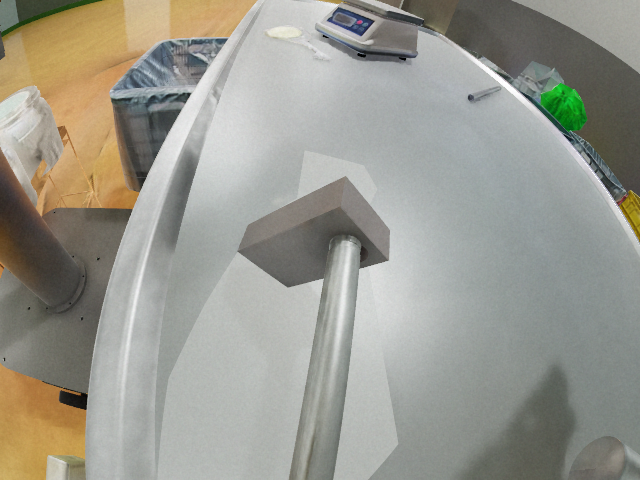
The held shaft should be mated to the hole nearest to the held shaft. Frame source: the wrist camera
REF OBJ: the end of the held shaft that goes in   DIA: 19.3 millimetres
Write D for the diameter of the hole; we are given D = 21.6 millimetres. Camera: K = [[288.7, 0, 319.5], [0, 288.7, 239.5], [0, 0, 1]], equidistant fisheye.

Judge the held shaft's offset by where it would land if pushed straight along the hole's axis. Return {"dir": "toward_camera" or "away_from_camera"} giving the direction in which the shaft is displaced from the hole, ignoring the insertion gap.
{"dir": "toward_camera"}
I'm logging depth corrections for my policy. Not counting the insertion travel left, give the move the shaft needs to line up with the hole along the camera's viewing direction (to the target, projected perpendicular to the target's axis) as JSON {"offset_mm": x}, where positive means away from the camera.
{"offset_mm": 9.7}
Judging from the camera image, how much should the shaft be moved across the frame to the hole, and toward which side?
4.5 mm toward the right
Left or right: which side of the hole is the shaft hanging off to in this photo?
left
